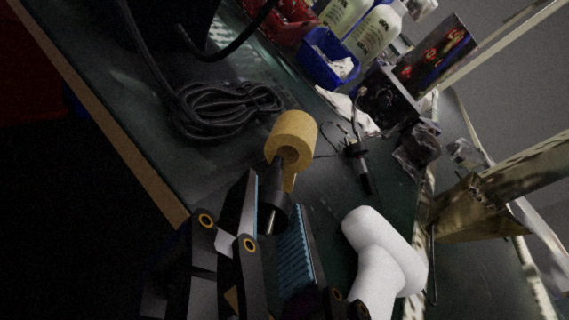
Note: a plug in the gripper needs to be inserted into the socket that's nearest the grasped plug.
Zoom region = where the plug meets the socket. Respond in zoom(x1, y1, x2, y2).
zoom(220, 110, 320, 210)
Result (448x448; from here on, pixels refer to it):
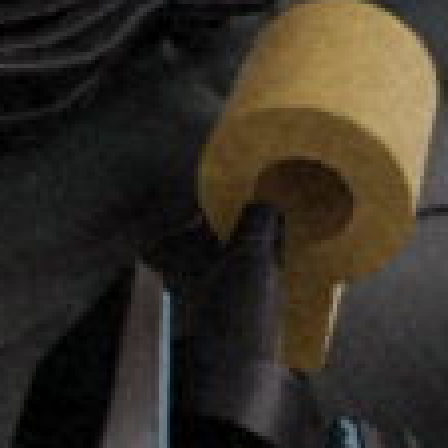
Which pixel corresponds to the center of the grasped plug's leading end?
[264, 210]
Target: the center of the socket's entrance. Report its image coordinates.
[303, 200]
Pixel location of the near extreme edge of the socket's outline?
[317, 160]
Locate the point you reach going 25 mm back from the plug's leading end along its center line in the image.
[242, 301]
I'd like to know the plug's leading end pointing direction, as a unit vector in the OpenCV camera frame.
[0.13, -0.61, 0.78]
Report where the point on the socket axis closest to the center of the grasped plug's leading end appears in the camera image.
[301, 207]
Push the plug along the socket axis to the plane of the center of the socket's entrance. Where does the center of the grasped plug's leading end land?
[267, 203]
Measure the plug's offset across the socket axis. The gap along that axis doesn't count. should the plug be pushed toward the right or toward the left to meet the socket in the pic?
toward the right
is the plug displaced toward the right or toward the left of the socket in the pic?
toward the left
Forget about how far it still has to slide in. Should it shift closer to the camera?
Yes
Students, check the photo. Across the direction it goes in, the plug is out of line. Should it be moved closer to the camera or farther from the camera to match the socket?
Closer
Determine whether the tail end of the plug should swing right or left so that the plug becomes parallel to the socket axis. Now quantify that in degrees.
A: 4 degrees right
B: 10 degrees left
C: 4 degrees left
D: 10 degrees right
C
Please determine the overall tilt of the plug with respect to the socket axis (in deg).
4
